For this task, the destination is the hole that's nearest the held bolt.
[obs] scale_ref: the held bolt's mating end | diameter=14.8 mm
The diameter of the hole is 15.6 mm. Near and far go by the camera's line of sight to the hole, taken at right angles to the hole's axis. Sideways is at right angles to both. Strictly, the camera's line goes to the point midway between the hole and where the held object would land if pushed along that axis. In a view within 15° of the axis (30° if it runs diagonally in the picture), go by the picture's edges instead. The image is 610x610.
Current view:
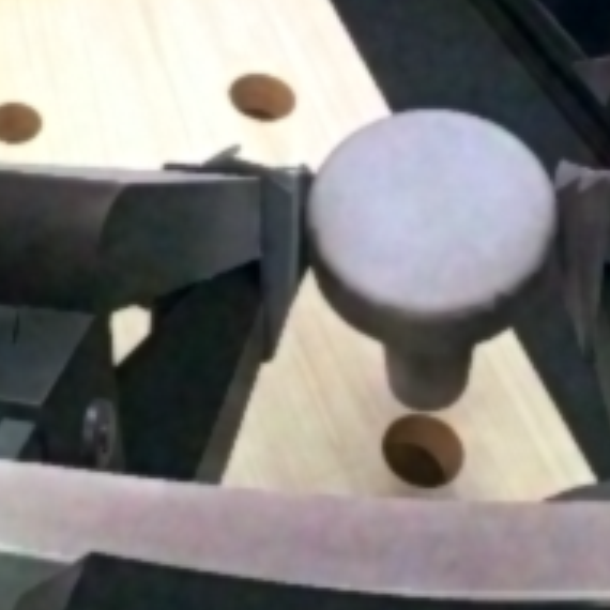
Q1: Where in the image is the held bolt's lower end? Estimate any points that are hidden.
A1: [427, 375]
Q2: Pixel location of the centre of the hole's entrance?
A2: [423, 450]
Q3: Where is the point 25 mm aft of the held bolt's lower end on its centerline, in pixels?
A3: [429, 310]
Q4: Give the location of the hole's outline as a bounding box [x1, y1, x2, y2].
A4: [382, 413, 463, 488]
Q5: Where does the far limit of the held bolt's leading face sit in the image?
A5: [444, 343]
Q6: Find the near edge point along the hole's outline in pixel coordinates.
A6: [405, 482]
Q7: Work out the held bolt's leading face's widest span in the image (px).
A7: 82
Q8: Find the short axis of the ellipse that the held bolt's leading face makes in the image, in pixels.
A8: 73
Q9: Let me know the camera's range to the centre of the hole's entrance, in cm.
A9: 18.9 cm
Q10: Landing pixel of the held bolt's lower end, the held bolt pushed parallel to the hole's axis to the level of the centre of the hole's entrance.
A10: [407, 413]
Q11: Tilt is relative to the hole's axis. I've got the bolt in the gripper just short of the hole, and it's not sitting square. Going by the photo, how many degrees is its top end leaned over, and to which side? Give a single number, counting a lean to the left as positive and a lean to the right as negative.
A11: 10°
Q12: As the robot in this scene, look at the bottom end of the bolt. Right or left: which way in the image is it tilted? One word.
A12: right
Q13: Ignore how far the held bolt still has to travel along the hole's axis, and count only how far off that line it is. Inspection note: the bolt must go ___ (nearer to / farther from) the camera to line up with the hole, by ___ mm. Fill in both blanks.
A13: Nearer to, 5.4 mm
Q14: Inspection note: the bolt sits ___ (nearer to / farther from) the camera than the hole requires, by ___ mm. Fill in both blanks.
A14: Farther from, 5.4 mm
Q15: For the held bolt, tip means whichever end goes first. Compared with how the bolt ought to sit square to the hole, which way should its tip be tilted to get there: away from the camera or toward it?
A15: Toward it
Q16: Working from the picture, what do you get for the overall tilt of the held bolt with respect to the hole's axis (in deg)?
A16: 17
